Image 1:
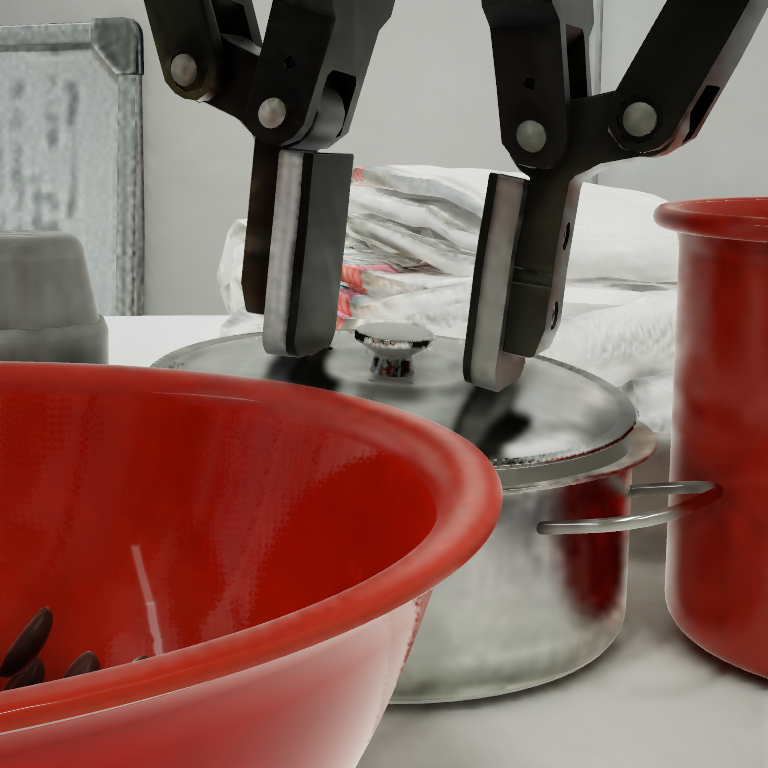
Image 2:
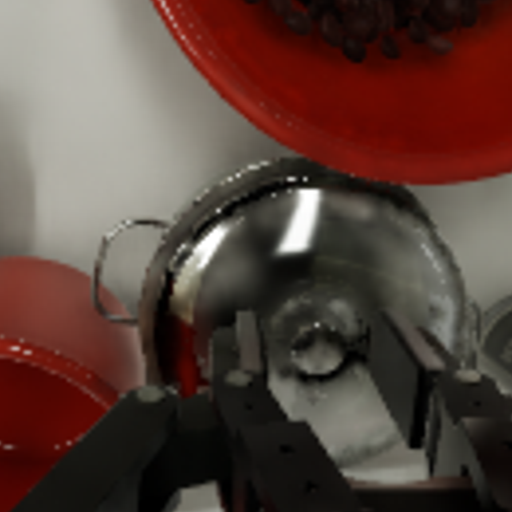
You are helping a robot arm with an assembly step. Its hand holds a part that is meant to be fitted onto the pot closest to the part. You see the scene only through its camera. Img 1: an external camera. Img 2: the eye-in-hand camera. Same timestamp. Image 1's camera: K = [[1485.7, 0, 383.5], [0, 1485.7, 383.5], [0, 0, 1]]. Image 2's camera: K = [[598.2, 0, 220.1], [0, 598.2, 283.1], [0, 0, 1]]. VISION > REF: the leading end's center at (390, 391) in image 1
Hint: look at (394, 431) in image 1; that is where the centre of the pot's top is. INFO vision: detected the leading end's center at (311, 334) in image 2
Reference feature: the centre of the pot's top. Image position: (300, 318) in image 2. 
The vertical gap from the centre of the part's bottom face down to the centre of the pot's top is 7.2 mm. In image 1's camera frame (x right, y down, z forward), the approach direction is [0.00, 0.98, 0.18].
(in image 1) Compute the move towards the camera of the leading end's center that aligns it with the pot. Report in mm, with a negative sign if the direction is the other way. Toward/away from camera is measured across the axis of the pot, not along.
2.4
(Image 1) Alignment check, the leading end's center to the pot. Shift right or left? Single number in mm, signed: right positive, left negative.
0.7
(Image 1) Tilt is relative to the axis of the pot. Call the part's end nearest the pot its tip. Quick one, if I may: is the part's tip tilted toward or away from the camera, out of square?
Away
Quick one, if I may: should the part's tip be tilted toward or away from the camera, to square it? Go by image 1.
Toward
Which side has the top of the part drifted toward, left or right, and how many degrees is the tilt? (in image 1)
Right, 4°
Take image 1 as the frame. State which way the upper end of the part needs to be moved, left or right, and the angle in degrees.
Left, 4 degrees
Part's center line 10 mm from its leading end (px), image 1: (394, 340)
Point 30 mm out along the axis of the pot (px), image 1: (394, 273)
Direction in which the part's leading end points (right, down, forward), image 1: [-0.07, 0.96, 0.27]
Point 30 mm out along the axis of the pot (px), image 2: (330, 363)
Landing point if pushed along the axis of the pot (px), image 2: (305, 324)
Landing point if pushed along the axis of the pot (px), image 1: (390, 428)
